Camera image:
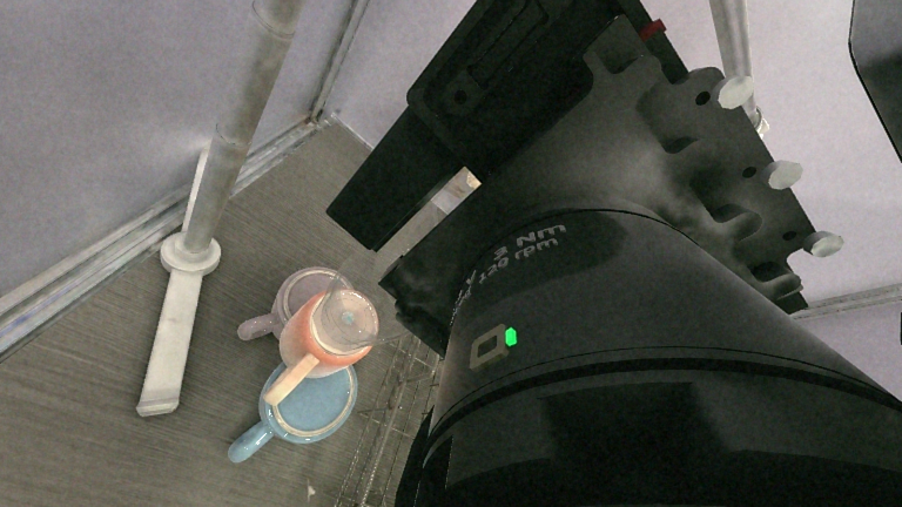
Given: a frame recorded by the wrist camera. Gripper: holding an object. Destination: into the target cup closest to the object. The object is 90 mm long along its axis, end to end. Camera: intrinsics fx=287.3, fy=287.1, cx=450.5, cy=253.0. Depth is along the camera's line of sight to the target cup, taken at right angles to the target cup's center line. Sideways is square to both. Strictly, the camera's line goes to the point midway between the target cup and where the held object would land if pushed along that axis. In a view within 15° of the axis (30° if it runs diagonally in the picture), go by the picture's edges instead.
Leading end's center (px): (409, 285)
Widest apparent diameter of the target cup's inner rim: 90 px
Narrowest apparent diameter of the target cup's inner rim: 77 px
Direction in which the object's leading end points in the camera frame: [-0.62, 0.39, 0.68]
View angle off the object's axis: 36.9 degrees
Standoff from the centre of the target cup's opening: 32.1 mm
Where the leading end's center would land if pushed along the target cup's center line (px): (390, 298)
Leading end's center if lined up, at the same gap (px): (404, 277)
